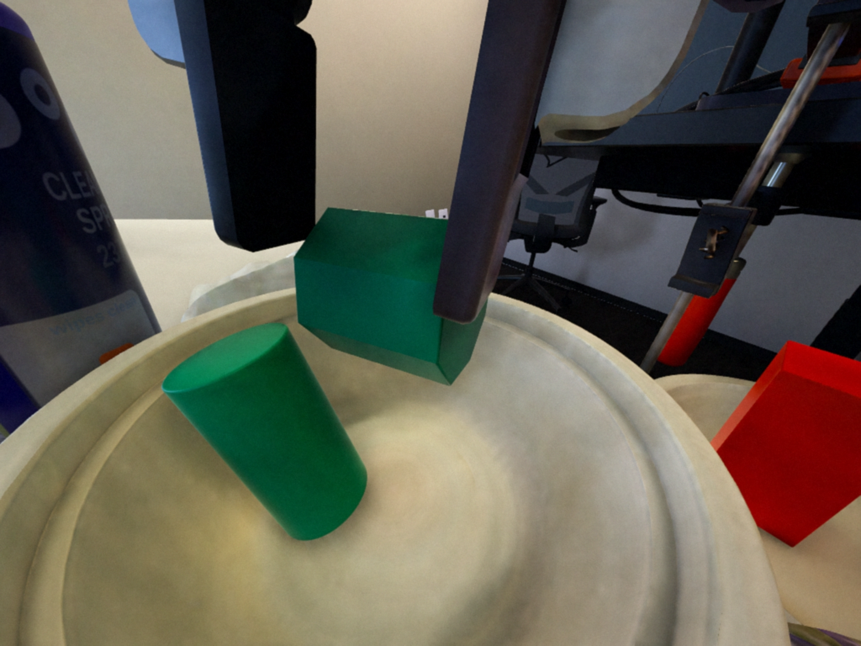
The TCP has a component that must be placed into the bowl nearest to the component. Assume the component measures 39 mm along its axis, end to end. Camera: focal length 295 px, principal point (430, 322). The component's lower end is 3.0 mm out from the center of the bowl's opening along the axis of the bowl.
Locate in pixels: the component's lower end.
(400, 354)

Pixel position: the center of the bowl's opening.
(391, 376)

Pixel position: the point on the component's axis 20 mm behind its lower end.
(404, 288)

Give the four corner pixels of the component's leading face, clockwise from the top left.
(326, 349), (366, 330), (471, 359), (448, 389)

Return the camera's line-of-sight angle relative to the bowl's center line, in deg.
51

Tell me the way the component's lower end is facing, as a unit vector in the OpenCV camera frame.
[-0.09, 0.93, 0.34]

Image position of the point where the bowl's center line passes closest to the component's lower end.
(391, 368)

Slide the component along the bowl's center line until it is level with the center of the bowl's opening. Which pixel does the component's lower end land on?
(400, 362)

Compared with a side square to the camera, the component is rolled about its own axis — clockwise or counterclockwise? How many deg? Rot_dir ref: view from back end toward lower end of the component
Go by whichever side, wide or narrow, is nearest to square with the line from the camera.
28 deg clockwise

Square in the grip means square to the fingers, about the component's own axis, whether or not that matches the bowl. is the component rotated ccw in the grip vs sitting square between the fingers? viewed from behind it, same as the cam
no

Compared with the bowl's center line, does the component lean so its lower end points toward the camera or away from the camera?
Toward

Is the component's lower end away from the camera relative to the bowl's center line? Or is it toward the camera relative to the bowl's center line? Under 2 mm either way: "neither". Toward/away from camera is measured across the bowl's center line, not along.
Away

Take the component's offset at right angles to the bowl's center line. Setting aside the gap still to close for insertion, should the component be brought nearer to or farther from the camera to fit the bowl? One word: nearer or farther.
nearer

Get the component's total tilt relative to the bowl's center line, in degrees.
9
